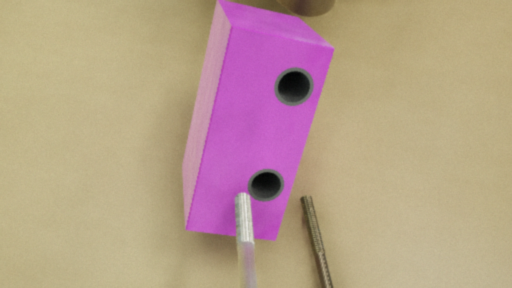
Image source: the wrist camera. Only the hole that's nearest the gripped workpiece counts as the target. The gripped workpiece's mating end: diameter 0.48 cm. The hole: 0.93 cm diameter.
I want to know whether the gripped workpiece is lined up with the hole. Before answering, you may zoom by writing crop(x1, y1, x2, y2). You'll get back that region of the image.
crop(170, 100, 310, 240)
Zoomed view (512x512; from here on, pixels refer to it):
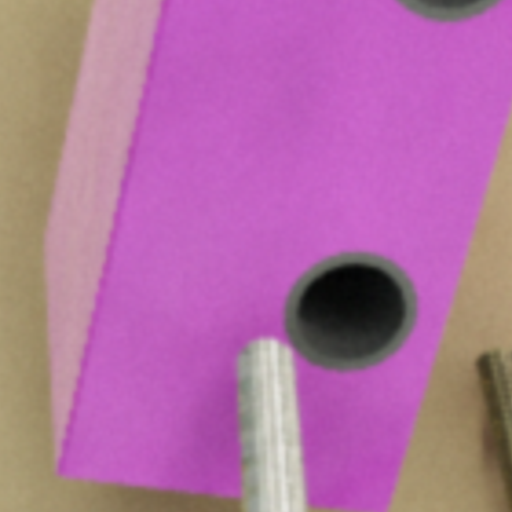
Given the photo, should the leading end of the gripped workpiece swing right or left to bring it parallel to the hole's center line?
Left
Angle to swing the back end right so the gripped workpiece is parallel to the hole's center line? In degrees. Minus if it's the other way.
6
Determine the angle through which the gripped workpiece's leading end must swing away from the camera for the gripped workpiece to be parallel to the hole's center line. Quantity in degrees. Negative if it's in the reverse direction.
0
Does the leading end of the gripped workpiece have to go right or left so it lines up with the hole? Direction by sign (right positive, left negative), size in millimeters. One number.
8.0
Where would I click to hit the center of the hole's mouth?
(351, 312)
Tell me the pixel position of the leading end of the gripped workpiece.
(265, 359)
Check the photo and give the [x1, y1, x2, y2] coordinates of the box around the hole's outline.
[296, 263, 404, 360]
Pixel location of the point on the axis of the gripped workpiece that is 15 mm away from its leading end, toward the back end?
(272, 464)
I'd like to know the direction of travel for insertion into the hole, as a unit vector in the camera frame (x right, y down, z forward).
[-0.15, -0.42, 0.90]
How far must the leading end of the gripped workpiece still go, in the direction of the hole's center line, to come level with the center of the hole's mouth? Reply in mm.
2.7 mm
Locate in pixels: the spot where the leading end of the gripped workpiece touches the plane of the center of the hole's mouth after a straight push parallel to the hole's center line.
(260, 342)
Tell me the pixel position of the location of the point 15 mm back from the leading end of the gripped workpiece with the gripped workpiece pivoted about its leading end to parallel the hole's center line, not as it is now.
(290, 459)
